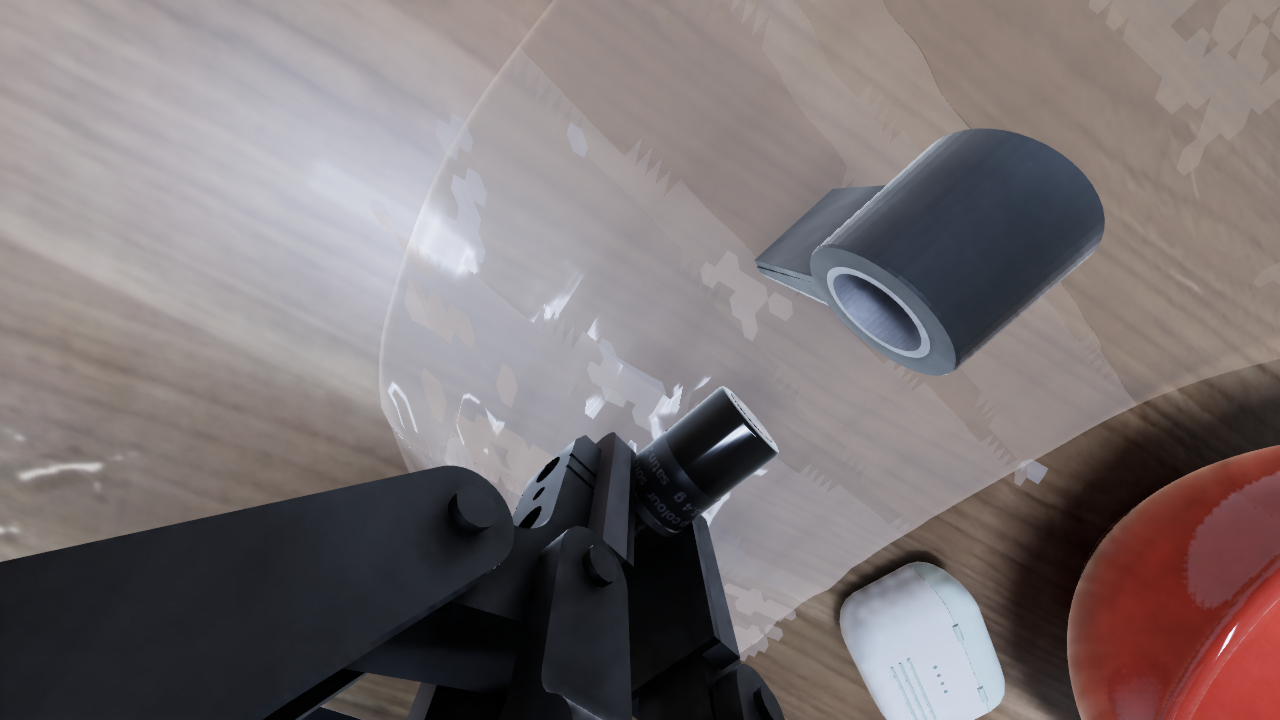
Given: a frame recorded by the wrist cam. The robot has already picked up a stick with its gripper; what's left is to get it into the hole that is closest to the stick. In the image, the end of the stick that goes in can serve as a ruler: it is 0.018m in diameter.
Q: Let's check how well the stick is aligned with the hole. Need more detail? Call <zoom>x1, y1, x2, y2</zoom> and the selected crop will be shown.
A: <zoom>450, 200, 970, 720</zoom>
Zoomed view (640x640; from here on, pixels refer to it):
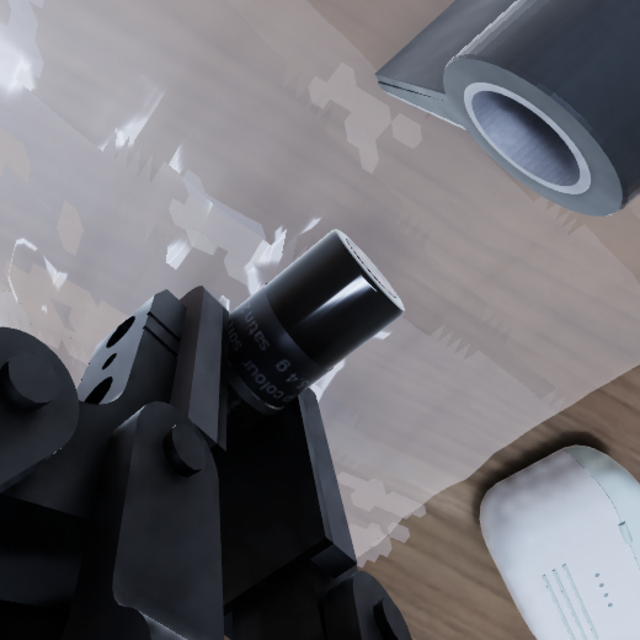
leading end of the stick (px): (371, 267)
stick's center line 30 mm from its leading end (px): (242, 369)
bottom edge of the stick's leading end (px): (408, 310)
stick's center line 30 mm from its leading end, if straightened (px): (241, 381)
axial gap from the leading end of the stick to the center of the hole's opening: 31.0 mm
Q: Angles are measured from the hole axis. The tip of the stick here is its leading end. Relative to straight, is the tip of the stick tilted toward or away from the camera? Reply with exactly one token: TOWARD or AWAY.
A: TOWARD
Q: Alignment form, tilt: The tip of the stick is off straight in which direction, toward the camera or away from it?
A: The tip is off straight by 7° toward the camera.
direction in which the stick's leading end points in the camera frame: [0.73, -0.65, -0.20]
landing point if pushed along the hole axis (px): (513, 143)
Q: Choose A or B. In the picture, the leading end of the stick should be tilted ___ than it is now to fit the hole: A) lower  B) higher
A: B
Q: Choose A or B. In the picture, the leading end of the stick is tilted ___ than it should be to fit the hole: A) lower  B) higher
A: A
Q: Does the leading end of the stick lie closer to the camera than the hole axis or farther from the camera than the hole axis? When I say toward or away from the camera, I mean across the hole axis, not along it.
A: farther
